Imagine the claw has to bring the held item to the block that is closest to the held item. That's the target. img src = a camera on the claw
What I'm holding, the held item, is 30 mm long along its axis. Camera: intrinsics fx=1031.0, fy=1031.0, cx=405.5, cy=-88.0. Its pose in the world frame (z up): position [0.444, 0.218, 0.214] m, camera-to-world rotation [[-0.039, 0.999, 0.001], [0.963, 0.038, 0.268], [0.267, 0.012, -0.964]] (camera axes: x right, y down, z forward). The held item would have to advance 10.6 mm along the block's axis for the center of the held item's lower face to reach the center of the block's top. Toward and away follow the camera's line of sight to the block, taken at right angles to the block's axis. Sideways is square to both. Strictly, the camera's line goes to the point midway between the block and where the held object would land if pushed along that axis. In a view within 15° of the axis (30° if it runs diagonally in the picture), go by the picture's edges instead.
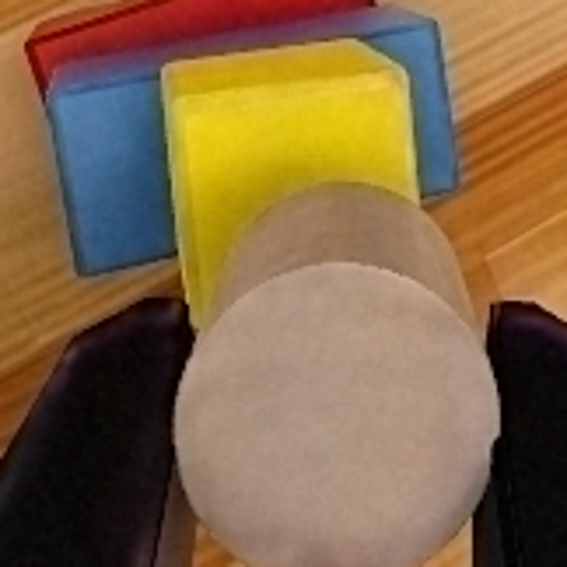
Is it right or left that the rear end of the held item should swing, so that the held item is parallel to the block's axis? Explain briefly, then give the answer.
Leading end at [341, 302]
20 mm back along its center line: [339, 378]
If it were straight, that would be at [384, 380]
The difference has a component of 38.3 px left
At about 10.84 px/mm, that's 38.3 / 10.84 = 3.5 mm
Its rear end leans asin(3.5 / 20) = 10° that way, so its leading end points right
Final answer: Right
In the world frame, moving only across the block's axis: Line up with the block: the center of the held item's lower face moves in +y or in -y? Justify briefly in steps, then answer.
Move right ≈ 2.3 mm, along [-0.52, 0.85, 0.00]
Move away from the camera ≈ -9.3 mm, along [0.85, 0.52, 0.00]
y: 2.3 × 0.85 + -9.3 × 0.52 = -2.9 mm
Final answer: -y
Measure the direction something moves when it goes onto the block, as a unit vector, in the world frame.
[0.00, 0.00, -1.00]
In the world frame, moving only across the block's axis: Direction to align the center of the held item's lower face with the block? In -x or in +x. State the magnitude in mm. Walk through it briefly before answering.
Move right ≈ 2.3 mm, along [-0.52, 0.85, 0.00]
Move away from the camera ≈ -9.3 mm, along [0.85, 0.52, 0.00]
x: 2.3 × -0.52 + -9.3 × 0.85 = -9.1 mm
Final answer: 9.1 mm -x
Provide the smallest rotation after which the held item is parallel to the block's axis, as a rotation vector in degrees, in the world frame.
[-13, 1, 0]
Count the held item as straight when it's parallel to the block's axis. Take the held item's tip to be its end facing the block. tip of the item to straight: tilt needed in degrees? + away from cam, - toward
-8°
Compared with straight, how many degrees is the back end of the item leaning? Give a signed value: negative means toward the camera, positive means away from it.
-8°
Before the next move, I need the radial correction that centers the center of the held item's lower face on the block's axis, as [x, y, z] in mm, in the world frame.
[-9.1, -2.9, 0.0]
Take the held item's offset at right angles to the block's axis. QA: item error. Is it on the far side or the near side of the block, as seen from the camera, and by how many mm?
Far side, 9.3 mm
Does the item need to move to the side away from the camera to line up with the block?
No
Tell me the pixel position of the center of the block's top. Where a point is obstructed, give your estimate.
[303, 197]
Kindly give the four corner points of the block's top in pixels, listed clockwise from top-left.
[168, 101], [410, 67], [429, 287], [191, 335]
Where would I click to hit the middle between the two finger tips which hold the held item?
[338, 360]
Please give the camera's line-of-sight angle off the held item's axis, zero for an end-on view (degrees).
20
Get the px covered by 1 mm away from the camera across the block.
7.8
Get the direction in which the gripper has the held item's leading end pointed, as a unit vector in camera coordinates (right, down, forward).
[-0.05, 0.02, 1.00]
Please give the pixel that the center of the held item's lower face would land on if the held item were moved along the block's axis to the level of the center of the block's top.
[323, 270]
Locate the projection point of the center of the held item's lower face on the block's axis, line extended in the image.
[319, 223]
